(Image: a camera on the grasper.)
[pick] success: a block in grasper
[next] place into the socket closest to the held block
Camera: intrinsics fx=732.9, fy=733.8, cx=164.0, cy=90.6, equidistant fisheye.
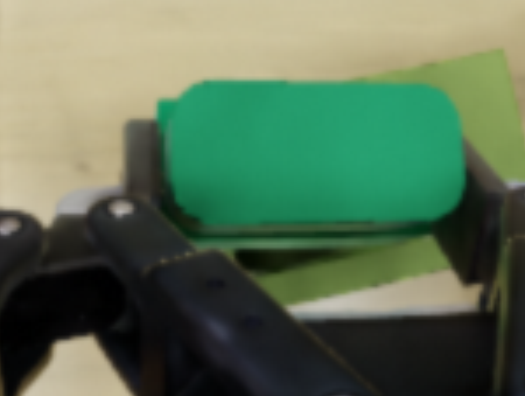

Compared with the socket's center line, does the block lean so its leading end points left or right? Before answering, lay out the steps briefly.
Leading end at (268, 191)
50 mm back along its center line: (314, 158)
If it were straight, that would be at (284, 184)
The difference has a component of 31.0 px right
At about 4.89 px/mm, that's 31.0 / 4.89 = 6.3 mm
Its back end leans asin(6.3 / 50) = 7° that way, so its leading end points left
Answer: left
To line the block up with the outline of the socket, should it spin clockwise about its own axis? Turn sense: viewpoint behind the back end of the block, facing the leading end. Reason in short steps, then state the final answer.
Across its leading end, its midline runs from (266, 134) to (269, 248)
Matched to the socket, that would run from (256, 135) to (279, 247)
So it's rolled about 11° clockwise
Answer: no
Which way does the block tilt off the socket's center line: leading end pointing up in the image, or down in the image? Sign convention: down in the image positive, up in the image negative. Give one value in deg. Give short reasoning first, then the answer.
Leading end at (268, 191)
50 mm back along its center line: (314, 158)
If it were straight, that would be at (284, 184)
The difference has a component of 26.0 px up in the image
At about 4.94 px/mm, that's 26.0 / 4.94 = 5.3 mm
Its back end leans asin(5.3 / 50) = 6° that way, so its leading end points down in the image
Answer: 6
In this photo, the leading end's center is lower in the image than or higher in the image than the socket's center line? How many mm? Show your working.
Leading end at (268, 191), socket at (340, 198)
Gap along the axis ≈ 8.7 mm
Pushed straight in, it lands at (266, 191)
Its miss has a component of 7.5 px up in the image
Scale that way ≈ 3.55 px/mm
Offset = 7.5 / 3.55 = 2.1 mm
Answer: higher, 2.1 mm
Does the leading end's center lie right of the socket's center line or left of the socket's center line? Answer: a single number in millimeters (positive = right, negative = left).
-21.2
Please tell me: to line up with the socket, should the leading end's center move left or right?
right
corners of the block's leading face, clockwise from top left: (151, 133), (375, 134), (380, 245), (151, 249)
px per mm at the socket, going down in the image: 3.5
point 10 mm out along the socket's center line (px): (346, 197)
